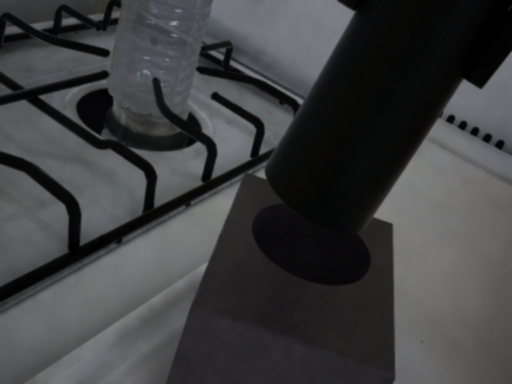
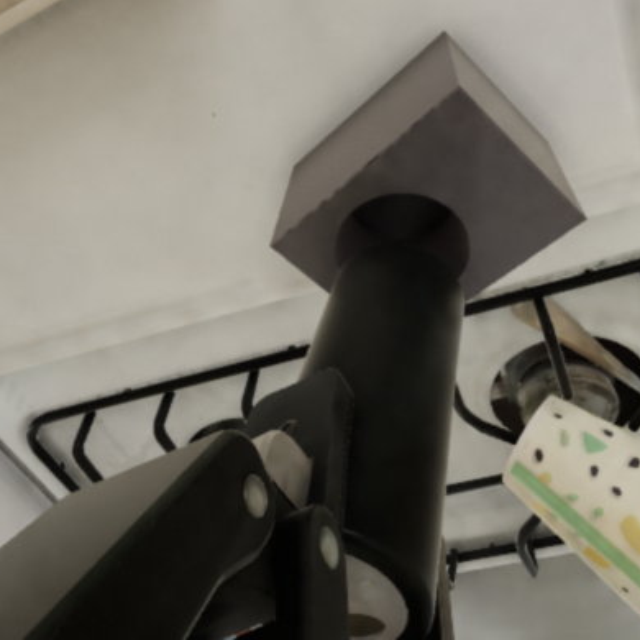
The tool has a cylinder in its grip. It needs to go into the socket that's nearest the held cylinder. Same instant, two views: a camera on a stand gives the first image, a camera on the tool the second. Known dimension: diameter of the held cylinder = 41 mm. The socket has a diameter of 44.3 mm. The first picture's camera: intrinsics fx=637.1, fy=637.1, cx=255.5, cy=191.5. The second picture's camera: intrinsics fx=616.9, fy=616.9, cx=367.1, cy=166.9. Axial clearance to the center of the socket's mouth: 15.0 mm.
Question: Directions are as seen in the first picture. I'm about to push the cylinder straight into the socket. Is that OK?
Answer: No. Swing the cylinder's tail end 9 deg left and 5 deg to the near side, pivoting on its leading end. Shift the cylinder 0.0050 m right and 0.0053 m to the near side. Then guide it straight in.
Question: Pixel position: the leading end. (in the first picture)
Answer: (315, 195)
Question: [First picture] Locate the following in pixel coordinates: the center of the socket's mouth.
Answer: (311, 241)
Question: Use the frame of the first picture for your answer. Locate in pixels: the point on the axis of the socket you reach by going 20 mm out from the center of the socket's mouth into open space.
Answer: (331, 196)
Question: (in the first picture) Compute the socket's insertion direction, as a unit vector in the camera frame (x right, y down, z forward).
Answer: [-0.28, 0.80, 0.53]
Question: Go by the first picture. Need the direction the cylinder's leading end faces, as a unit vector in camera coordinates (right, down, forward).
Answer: [-0.44, 0.77, 0.47]
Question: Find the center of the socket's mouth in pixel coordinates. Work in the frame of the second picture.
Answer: (402, 251)
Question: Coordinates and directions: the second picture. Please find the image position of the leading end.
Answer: (398, 298)
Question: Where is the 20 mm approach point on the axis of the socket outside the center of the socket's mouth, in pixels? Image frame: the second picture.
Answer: (402, 290)
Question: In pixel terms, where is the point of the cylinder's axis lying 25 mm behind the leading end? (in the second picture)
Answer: (385, 351)
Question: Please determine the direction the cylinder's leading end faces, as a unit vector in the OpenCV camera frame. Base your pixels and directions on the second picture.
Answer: [0.19, -0.40, 0.90]
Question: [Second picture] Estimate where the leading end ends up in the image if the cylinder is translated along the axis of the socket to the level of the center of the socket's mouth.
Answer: (398, 268)
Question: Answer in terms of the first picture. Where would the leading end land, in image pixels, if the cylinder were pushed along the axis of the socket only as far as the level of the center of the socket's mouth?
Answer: (302, 228)
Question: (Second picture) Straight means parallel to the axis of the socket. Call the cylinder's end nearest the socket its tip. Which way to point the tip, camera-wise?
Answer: Toward the camera.
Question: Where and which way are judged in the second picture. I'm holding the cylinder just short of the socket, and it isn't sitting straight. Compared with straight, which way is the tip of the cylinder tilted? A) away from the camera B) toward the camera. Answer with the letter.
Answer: A
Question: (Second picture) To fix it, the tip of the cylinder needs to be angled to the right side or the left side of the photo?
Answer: It needs to be angled to the left side.
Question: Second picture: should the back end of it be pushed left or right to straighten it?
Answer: right
